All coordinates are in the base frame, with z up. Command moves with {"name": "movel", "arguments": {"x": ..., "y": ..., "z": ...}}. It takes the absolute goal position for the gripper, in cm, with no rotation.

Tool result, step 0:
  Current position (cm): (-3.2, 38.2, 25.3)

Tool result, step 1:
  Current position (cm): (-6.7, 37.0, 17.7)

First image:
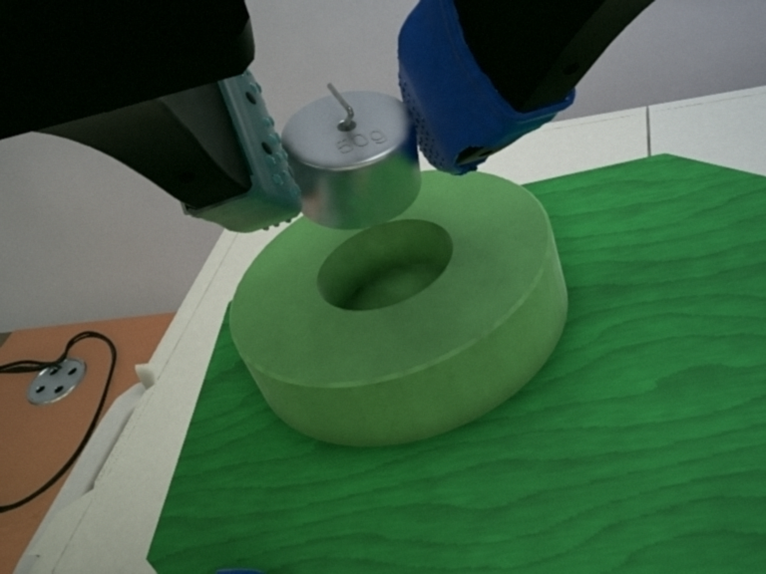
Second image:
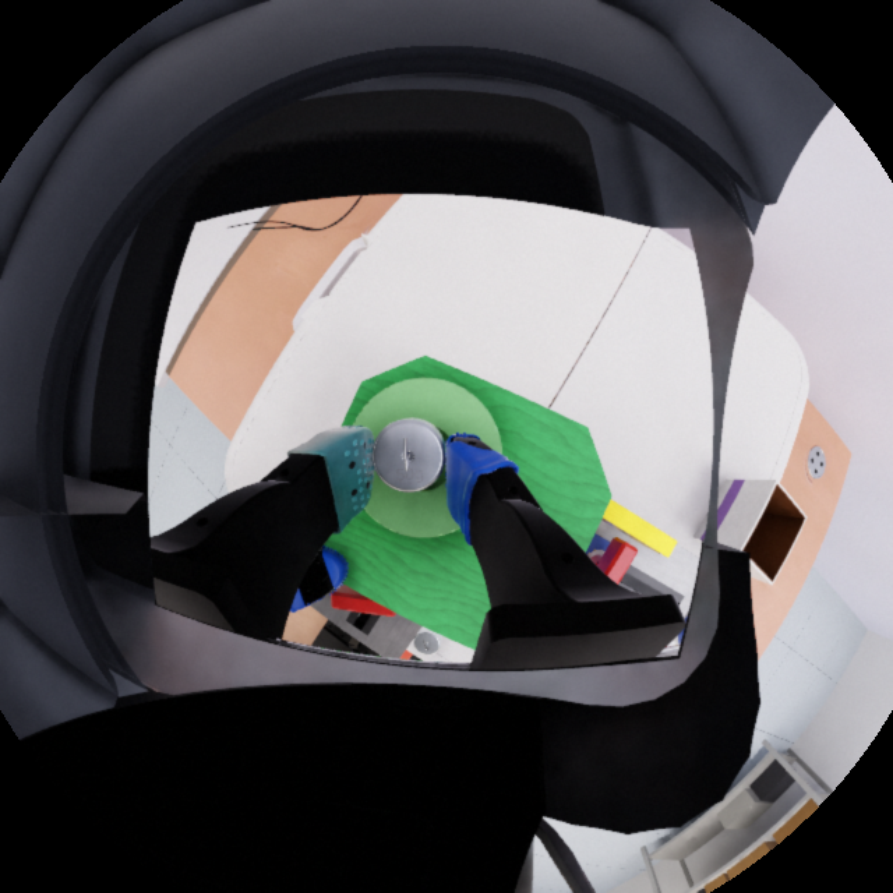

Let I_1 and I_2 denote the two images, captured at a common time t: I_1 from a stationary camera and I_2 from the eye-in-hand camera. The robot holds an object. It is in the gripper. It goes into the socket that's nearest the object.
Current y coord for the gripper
37.0
